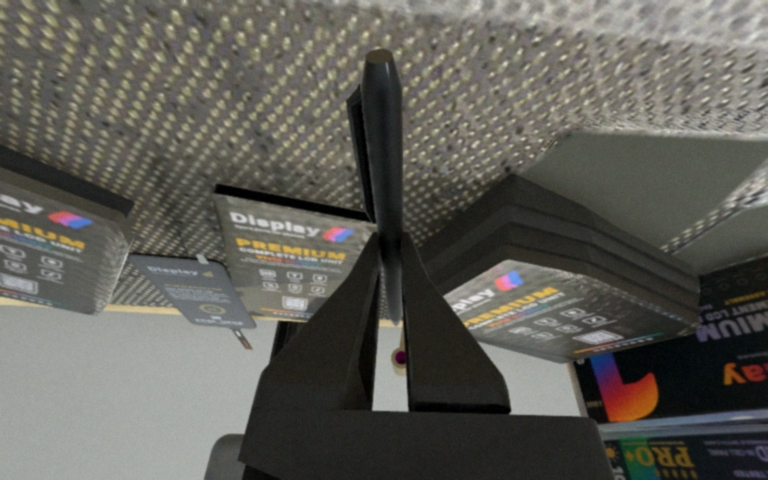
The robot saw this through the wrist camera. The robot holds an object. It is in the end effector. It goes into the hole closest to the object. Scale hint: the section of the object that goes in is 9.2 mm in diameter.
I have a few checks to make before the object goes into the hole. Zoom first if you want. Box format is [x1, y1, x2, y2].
[350, 300, 450, 400]
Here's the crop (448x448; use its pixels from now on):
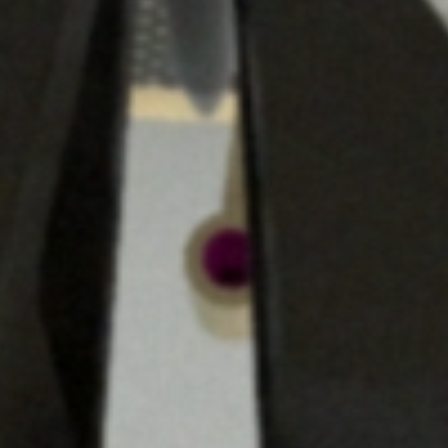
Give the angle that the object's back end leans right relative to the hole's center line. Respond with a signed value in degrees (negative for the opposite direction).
1
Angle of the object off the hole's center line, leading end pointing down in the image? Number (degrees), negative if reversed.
-1
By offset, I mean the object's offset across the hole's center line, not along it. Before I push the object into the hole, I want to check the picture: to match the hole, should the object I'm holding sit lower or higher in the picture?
higher
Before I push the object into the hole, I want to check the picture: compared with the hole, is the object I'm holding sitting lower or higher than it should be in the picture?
lower
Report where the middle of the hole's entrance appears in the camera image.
(231, 258)
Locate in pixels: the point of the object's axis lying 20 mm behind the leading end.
(203, 65)
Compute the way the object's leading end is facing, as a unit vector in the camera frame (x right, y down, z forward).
[0.05, 0.54, 0.84]
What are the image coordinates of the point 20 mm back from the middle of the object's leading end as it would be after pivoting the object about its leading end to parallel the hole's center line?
(201, 62)
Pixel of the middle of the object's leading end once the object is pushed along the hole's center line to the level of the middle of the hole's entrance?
(221, 271)
